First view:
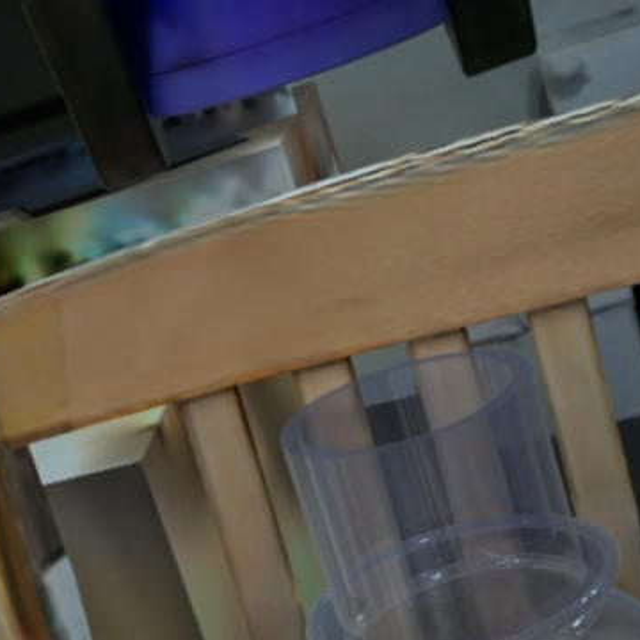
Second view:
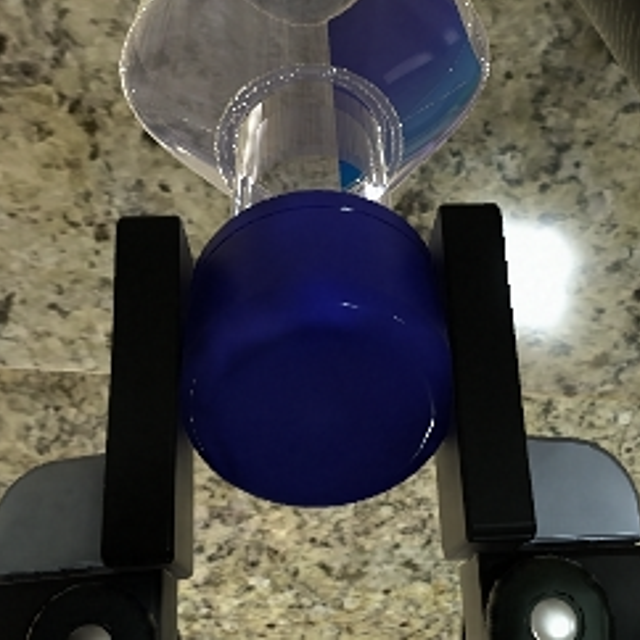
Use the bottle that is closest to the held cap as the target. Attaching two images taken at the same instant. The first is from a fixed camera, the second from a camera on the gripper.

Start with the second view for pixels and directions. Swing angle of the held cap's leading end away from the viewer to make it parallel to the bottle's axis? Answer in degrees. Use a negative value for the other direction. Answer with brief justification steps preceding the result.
Leading end at (315, 296)
20 mm back along its center line: (320, 403)
If it were straight, that would be at (320, 409)
The difference has a component of 5.5 px toward the viewer
At about 6.89 px/mm, that's 5.5 / 6.89 = 0.8 mm
Its back end leans asin(0.8 / 20) = 2° that way, so its leading end points away from the viewer
So: -2
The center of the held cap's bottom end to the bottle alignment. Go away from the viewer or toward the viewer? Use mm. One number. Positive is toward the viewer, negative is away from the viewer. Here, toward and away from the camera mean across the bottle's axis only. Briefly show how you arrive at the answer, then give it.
The second view: leading end at (315, 296), bottle at (312, 214)
The first view: leading end at (301, 63), bottle at (403, 402)
Let g be the gap along the axis, d the offset away from the second view's camera, and s the offset to the right in the second view
s ≈ 0.0 mm
In the second view it looks 10.3 mm out along the axis: 0.55 g + 0.84 d = 10.3
In the first view it looks 34.3 mm out along the axis: 0.95 g - 0.31 d = 34.3
Solving: g = 33.0 mm, d = -9.4 mm
So: -9.4
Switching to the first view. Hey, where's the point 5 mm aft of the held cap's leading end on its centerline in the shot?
(286, 13)
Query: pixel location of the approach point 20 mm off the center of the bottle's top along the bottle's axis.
(345, 209)
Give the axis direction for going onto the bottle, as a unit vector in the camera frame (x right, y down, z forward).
[0.33, 0.89, 0.32]
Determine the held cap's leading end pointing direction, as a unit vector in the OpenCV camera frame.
[0.32, 0.90, 0.28]
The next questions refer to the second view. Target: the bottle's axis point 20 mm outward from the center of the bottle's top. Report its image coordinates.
(315, 292)
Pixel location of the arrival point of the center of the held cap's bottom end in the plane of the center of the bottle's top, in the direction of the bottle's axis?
(310, 162)
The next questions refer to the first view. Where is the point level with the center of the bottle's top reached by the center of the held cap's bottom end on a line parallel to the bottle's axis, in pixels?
(395, 374)
